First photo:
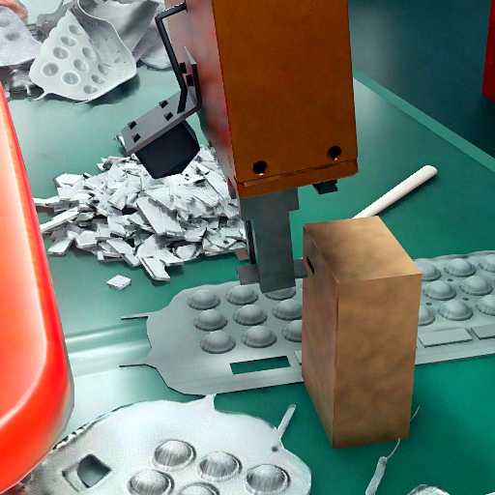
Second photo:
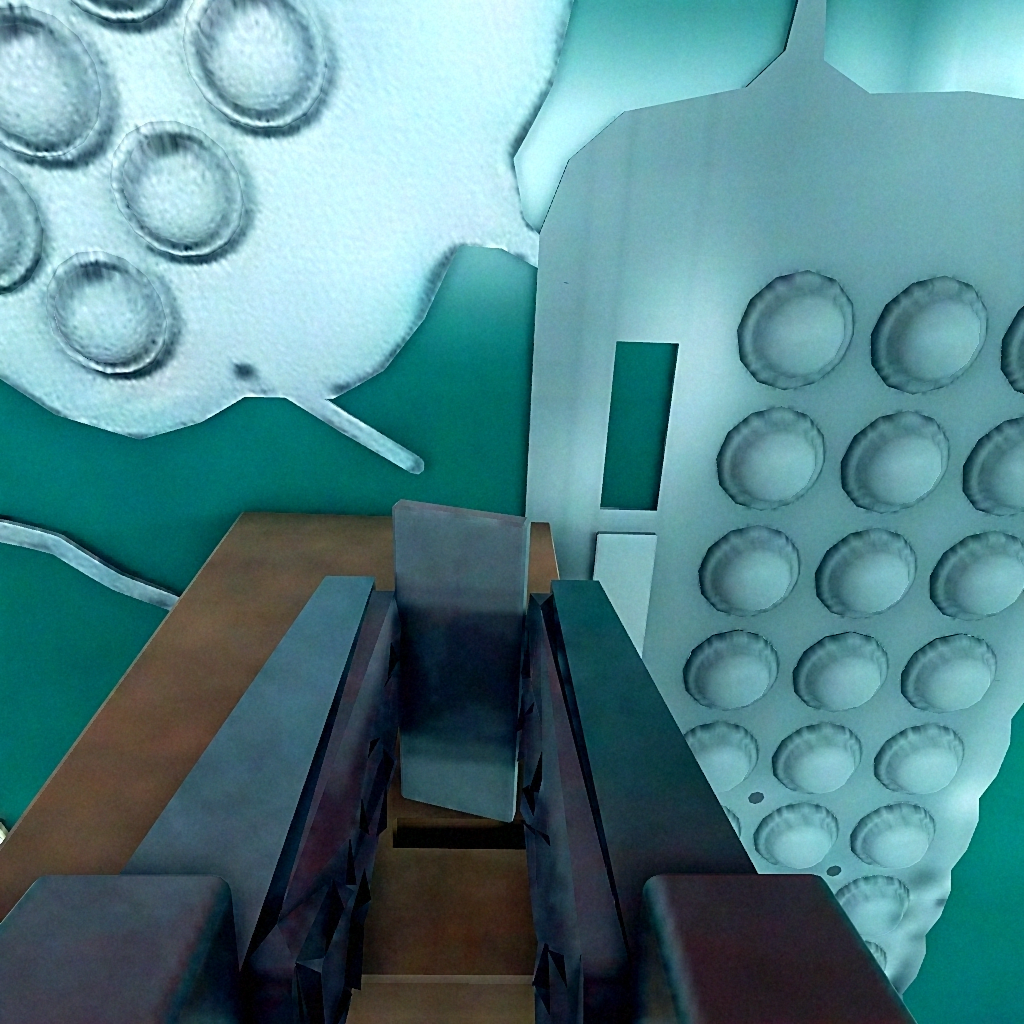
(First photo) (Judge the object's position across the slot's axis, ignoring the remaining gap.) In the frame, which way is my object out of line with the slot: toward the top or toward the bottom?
bottom
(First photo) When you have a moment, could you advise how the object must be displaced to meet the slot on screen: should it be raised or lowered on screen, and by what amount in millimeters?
Raised, 1.0 mm
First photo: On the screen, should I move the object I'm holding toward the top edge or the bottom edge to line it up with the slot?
top
